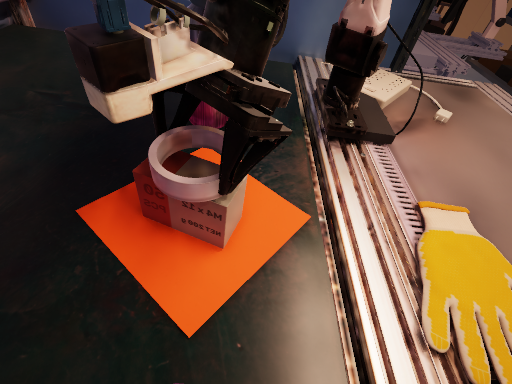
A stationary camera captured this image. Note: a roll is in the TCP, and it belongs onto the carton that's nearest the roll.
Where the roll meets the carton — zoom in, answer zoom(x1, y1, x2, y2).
zoom(110, 60, 340, 290)
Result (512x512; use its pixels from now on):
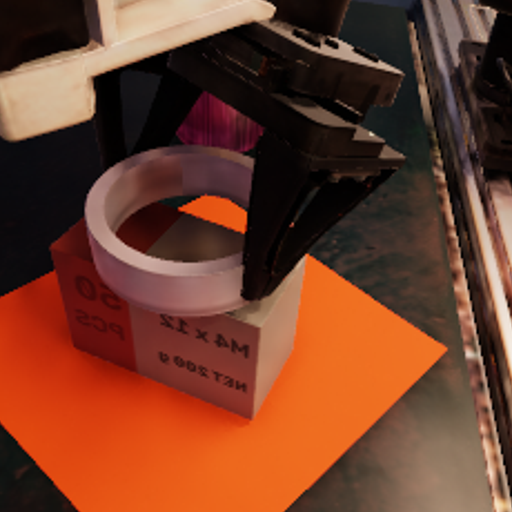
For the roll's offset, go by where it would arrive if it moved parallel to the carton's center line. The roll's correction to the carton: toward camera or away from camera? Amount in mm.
Away from camera, 2.8 mm.
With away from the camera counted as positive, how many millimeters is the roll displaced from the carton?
-2.8 mm
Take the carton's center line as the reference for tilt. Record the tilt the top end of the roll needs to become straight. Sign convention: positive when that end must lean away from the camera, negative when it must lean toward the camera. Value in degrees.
2°
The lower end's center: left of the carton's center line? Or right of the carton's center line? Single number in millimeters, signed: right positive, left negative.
5.6
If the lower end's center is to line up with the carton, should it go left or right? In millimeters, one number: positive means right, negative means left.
-5.6
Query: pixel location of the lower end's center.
[194, 244]
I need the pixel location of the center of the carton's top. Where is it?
[182, 250]
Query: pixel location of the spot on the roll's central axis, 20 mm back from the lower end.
[192, 210]
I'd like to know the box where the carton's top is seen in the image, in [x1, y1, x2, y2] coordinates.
[47, 186, 308, 328]
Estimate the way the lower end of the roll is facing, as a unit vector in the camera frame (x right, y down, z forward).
[-0.11, 0.68, 0.73]
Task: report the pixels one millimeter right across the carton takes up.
2.2
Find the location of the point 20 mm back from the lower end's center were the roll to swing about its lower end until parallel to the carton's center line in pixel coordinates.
[193, 209]
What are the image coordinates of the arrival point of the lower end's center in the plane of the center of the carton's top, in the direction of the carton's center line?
[194, 254]
